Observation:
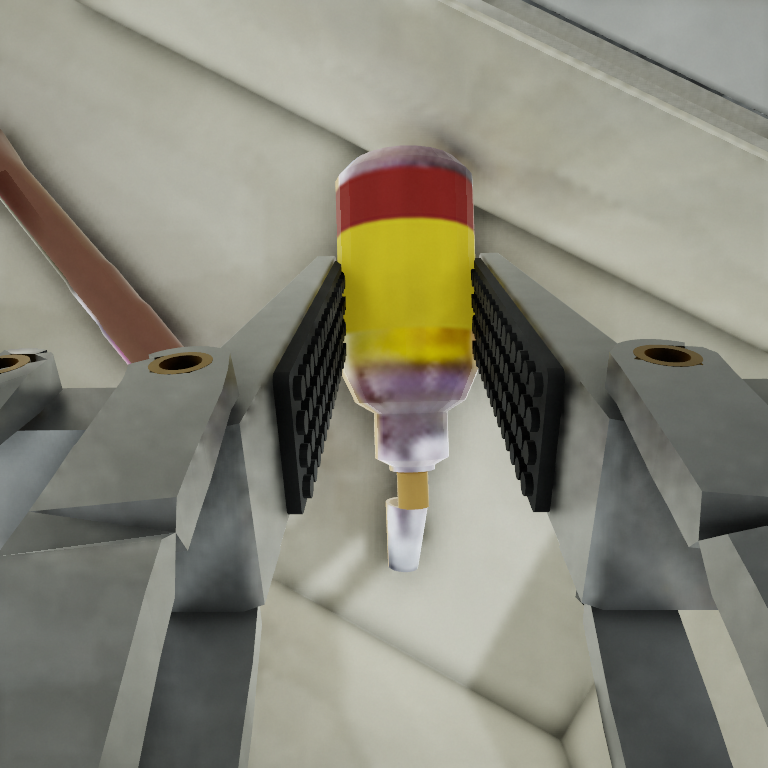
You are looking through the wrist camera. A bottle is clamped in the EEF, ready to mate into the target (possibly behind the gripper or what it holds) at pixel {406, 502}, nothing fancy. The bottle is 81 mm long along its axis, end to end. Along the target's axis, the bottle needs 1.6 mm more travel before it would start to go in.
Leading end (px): (413, 506)
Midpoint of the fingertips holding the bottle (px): (407, 301)
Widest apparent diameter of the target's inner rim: 35 px
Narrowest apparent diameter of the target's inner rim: 9 px
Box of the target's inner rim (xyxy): [389, 498, 424, 508]
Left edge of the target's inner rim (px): (389, 501)
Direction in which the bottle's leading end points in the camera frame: [0.03, 1.00, -0.02]
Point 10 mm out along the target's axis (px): (409, 463)
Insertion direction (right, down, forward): [-0.05, 1.00, 0.07]
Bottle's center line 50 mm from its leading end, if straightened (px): (426, 294)
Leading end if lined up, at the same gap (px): (407, 496)
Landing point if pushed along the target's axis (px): (413, 513)
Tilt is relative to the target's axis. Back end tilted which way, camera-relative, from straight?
Away from the camera.
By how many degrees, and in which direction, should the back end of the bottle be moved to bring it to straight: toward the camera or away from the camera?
5°, toward the camera
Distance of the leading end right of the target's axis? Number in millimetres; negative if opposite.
1.7
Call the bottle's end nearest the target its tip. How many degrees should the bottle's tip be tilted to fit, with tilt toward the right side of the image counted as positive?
-5°
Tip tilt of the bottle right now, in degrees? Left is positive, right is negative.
-5°
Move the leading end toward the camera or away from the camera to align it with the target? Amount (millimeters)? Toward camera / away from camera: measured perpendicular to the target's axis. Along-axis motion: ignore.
Away, 8.4 mm
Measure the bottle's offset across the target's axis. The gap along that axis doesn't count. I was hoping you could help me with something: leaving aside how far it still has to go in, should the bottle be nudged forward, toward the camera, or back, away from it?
back
